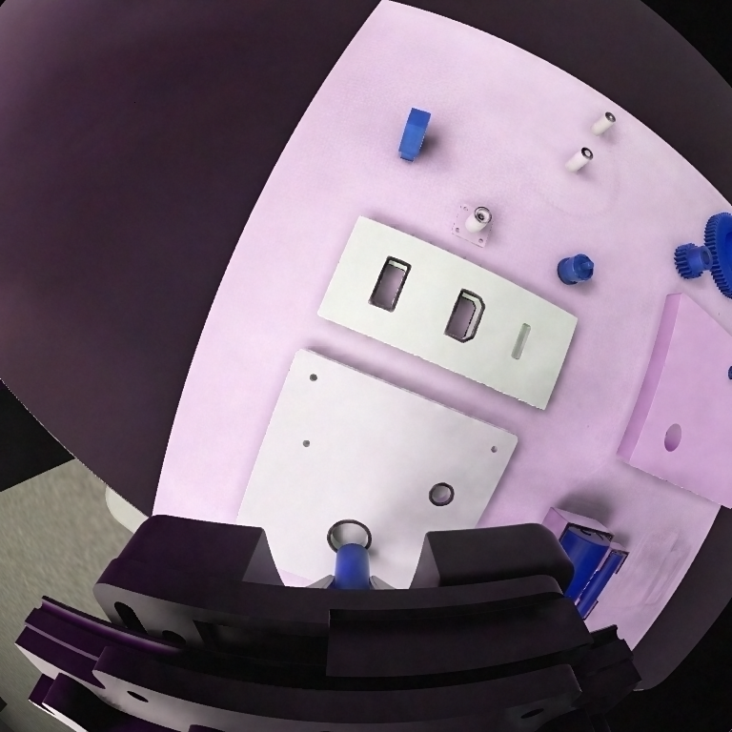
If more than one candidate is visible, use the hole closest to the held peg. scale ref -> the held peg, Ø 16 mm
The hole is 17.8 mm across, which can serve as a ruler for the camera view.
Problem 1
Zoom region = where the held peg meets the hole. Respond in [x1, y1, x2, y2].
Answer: [300, 520, 410, 630]
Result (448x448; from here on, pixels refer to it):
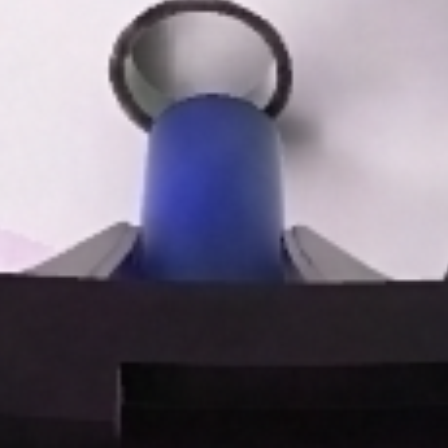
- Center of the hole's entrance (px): x=200, y=75
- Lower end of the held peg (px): x=214, y=146
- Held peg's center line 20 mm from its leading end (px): x=211, y=244
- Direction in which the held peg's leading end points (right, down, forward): [-0.02, -0.07, 1.00]
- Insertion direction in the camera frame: [-0.02, -0.07, 1.00]
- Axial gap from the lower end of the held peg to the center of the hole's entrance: 3.7 mm
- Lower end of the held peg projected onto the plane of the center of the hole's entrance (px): x=215, y=130
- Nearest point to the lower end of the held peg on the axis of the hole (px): x=200, y=91

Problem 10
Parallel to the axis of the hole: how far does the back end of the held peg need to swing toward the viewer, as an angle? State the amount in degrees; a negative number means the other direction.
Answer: 0

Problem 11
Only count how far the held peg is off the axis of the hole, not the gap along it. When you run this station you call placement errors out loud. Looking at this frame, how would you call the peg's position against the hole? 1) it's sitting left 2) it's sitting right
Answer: 2

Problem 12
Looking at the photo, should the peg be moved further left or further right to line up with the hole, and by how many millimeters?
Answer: Further left, 1.9 mm

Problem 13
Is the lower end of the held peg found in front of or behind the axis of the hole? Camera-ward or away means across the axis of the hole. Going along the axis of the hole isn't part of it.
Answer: Behind

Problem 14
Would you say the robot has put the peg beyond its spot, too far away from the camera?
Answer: Yes
